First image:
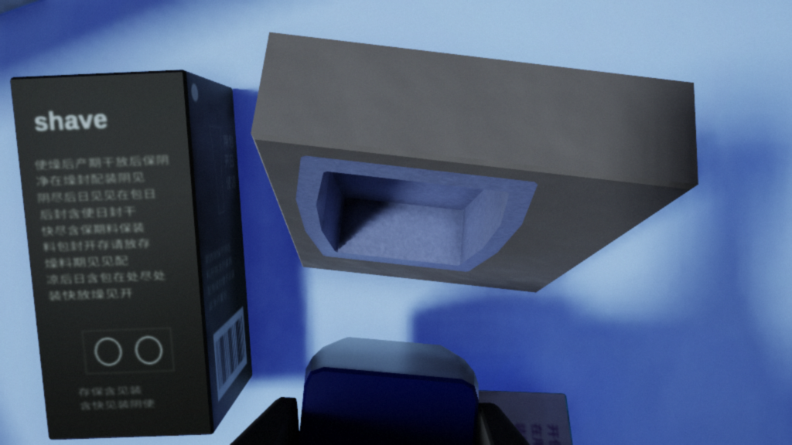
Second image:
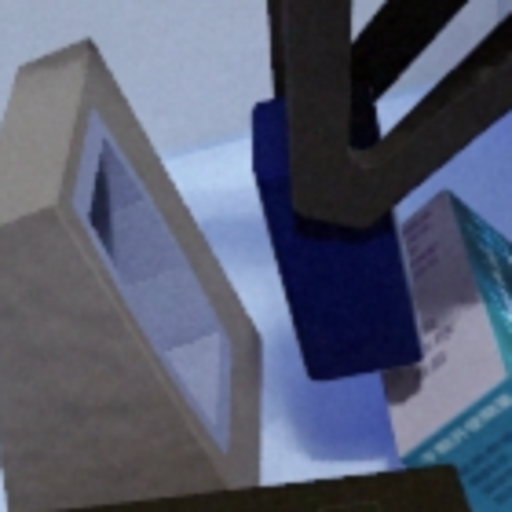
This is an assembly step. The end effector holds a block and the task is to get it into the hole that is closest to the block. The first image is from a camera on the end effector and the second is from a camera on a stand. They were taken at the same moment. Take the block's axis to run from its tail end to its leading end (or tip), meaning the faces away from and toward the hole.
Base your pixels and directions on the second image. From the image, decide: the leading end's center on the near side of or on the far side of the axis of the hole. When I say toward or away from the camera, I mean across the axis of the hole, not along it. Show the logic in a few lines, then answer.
The second image: leading end at x=279, y=245, hole at x=159, y=281
The first image: leading end at x=393, y=353, hole at x=405, y=228
Let g be the gap along the axis, d the offset away from the second image's camera, and s the offset downward in the second image
s ≈ 1.6 mm
In the second image it looks 24.1 mm out along the axis: 0.95 g + 0.3 d = 24.1
In the first image it looks 0.2 mm across the axis (right is positive): 0.83 d - 0.56 s = 0.2
Solving: g = 25.0 mm, d = 1.3 mm
Answer: Far side
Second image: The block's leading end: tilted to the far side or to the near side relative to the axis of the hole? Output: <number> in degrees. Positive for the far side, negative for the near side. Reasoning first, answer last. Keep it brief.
If it were straight, the block would be seen about 77° from end-on
It's seen about 85° from end-on
Its tail end leans 85 - 77 = 8° to the far side, so its leading end points to the near side
Answer: -8
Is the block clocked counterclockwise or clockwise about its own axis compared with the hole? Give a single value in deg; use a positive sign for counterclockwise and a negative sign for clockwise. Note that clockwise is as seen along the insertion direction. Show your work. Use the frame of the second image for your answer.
Across its leading end, its midline runs from x=250, y=138 to x=304, y=343
Matched to the hole, that would run from x=250, y=135 to x=305, y=345
So it's rolled about 2° counterclockwise
Answer: 2
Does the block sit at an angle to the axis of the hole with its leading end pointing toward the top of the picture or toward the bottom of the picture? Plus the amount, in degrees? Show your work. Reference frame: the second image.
Leading end at x=279, y=245
20 mm back along its center line: x=380, y=225
If it were straight, that would be at x=374, y=209
The difference has a component of 17.3 px toward the bottom of the picture
At about 5.22 px/mm, that's 17.3 / 5.22 = 3.3 mm
Its tail end leans asin(3.3 / 20) = 9° that way, so its leading end points toward the top of the picture
Answer: Up, 9°
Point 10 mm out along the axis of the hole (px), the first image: x=400, y=276
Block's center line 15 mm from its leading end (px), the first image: x=386, y=432
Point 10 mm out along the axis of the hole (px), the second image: x=205, y=264
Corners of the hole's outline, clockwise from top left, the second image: x=104, y=129, x=220, y=328, x=215, y=435, x=87, y=225
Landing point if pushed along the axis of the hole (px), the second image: x=164, y=288
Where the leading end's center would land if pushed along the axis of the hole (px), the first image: x=405, y=230
